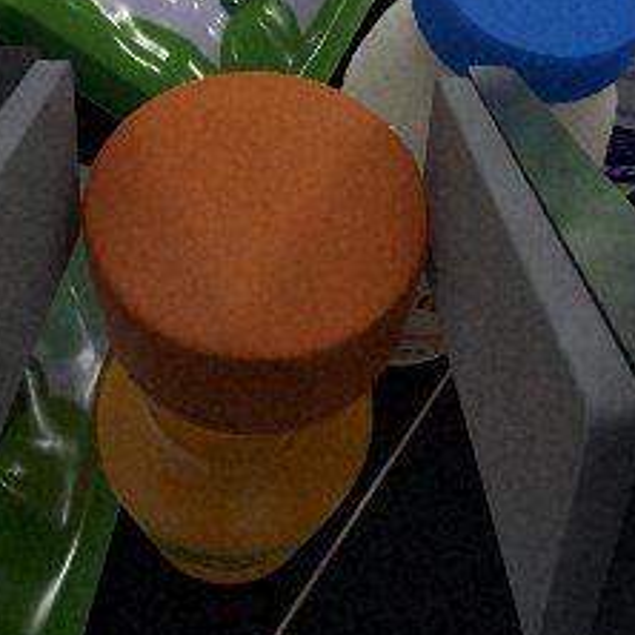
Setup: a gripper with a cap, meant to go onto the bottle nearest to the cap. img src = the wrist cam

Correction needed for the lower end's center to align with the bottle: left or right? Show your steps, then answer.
Lower end at [255, 289], bottle at [237, 342]
Gap along the axis ≈ 26.7 mm
Pushed straight on, it lands at [248, 357]
Its miss has a component of 12.3 px right
Scale that way ≈ 7.52 px/mm
Offset = 12.3 / 7.52 = 1.6 mm
Final answer: Left
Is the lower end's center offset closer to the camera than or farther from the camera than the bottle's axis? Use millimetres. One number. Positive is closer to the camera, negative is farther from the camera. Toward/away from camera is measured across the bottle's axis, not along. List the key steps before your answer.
Lower end at [255, 289], bottle at [237, 342]
Gap along the axis ≈ 26.7 mm
Pushed straight on, it lands at [248, 357]
Its miss has a component of 14.1 px closer to the camera
Scale that way ≈ 7.3 px/mm
Offset = 14.1 / 7.3 = 1.9 mm
Final answer: 1.9
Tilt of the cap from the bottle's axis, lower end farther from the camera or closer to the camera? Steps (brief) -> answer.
Lower end at [255, 289]
10 mm back along its center line: [257, 241]
If it were straight, that would be at [258, 254]
The difference has a component of 12.9 px farther from the camera
At about 9.55 px/mm, that's 12.9 / 9.55 = 1.4 mm
Its top leans asin(1.4 / 10) = 8° that way, so its lower end points closer to the camera
Final answer: Closer
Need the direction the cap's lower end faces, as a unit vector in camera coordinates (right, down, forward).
[-0.06, 0.53, 0.84]
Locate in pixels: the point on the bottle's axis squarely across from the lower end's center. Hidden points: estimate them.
[241, 271]
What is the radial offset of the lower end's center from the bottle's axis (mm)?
2.5
